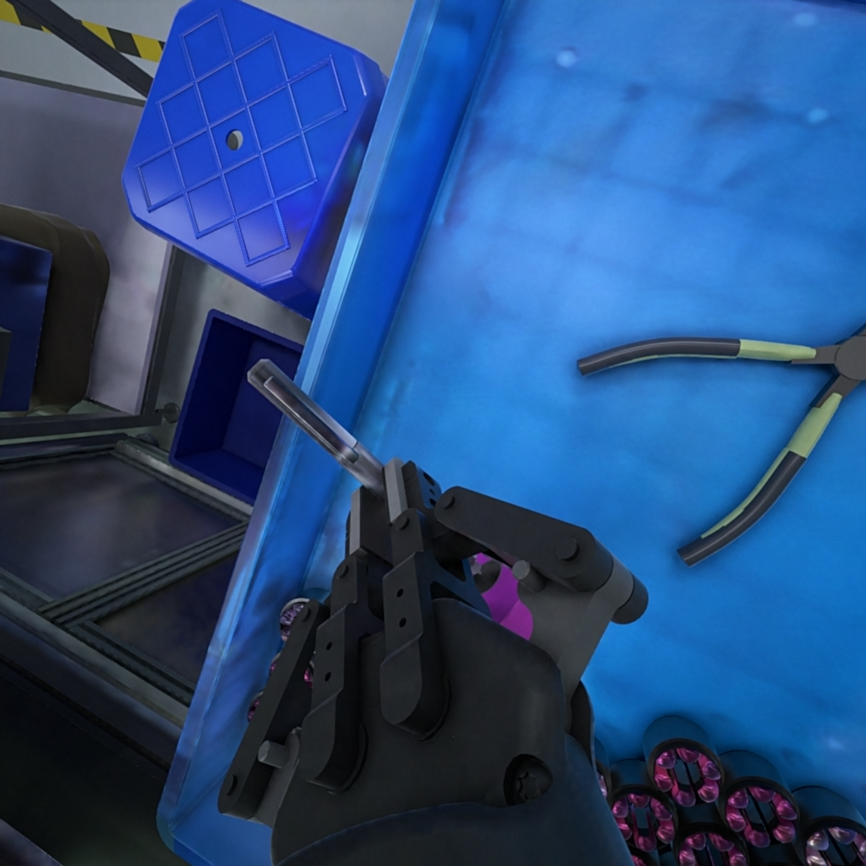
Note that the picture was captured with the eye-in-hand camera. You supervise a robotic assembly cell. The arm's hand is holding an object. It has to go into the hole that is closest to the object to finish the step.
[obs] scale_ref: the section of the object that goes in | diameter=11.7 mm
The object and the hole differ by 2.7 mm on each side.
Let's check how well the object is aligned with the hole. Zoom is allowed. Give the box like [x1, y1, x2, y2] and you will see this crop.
[420, 540, 520, 640]
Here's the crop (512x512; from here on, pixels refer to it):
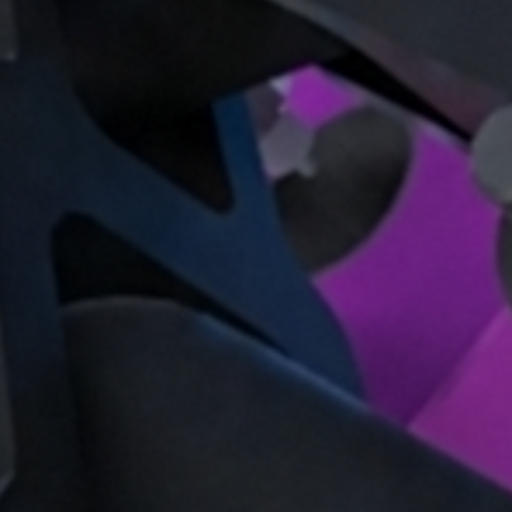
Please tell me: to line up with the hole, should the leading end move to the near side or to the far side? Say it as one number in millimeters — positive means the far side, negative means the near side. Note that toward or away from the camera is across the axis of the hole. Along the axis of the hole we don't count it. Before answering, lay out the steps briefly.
Leading end at [314, 171], hole at [333, 189]
Gap along the axis ≈ 1.3 mm
Pushed straight in, it lands at [324, 180]
Its miss has a component of 12.8 px to the far side
Scale that way ≈ 6.41 px/mm
Offset = 12.8 / 6.41 = 2.0 mm
Answer: -2.0
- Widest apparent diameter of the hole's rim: 199 px
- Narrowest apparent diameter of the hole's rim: 110 px
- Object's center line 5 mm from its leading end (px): [277, 138]
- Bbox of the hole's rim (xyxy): [259, 107, 410, 274]
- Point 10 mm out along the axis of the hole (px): [258, 119]
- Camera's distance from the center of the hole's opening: 22.3 cm
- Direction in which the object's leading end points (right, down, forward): [0.68, 0.67, 0.30]
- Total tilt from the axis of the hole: 1°
